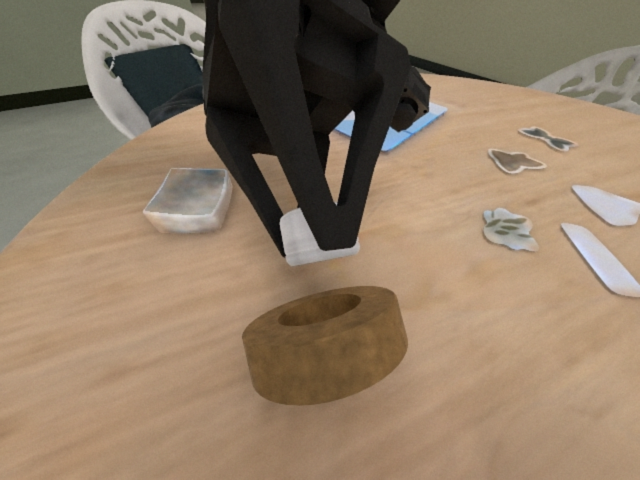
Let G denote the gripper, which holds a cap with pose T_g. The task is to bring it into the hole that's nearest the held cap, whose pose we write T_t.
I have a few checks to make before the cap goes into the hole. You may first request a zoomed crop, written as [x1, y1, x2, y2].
[260, 190, 450, 380]
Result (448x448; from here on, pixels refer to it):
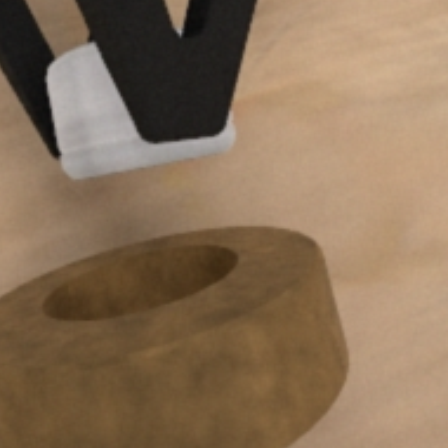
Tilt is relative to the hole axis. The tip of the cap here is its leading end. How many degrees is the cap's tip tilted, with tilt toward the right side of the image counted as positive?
-3.2°
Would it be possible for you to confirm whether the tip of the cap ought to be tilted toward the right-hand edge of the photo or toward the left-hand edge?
It ought to be tilted toward the right-hand edge.
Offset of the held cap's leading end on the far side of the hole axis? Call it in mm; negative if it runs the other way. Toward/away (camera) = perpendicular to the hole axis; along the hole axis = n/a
+4.4
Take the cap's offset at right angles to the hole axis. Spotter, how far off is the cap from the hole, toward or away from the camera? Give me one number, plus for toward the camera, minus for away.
-4.4 mm
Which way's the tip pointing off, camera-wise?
Toward the camera.
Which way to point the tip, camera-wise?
Away from the camera.
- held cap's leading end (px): (151, 165)
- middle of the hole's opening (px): (140, 277)
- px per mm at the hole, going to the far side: 1.6
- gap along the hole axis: 18.1 mm
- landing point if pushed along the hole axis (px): (175, 261)
